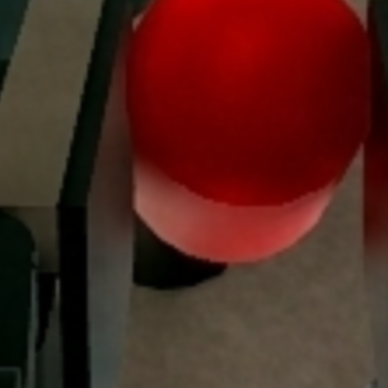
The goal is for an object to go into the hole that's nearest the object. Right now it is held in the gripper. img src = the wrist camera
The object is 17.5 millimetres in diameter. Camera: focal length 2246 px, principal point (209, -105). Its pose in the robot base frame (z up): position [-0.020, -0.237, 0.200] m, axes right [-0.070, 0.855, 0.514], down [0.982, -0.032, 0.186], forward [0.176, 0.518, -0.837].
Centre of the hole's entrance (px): (166, 188)
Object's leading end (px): (228, 156)
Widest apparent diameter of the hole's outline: 203 px
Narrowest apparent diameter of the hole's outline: 197 px
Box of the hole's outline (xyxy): [66, 89, 265, 289]
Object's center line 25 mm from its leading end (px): (248, 88)
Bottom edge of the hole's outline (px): (165, 290)
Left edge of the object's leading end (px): (118, 155)
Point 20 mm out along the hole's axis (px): (189, 152)
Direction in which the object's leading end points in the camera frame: [-0.05, 0.30, 0.95]

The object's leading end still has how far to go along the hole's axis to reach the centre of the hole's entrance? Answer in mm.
Hard to tell when looking along the axis: probably 15 to 37 mm. A look from the side would settle it.
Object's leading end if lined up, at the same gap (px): (194, 143)

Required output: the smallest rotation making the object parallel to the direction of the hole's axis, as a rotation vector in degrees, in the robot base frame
[-3, 2, -1]

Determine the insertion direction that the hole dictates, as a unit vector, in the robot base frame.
[0.44, 0.39, -0.81]

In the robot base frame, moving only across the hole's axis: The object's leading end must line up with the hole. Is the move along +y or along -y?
-y

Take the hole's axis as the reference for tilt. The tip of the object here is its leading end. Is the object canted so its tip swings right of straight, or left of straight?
Right

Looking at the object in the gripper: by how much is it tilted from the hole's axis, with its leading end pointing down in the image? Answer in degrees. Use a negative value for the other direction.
2

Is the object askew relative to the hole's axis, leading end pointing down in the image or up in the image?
Down
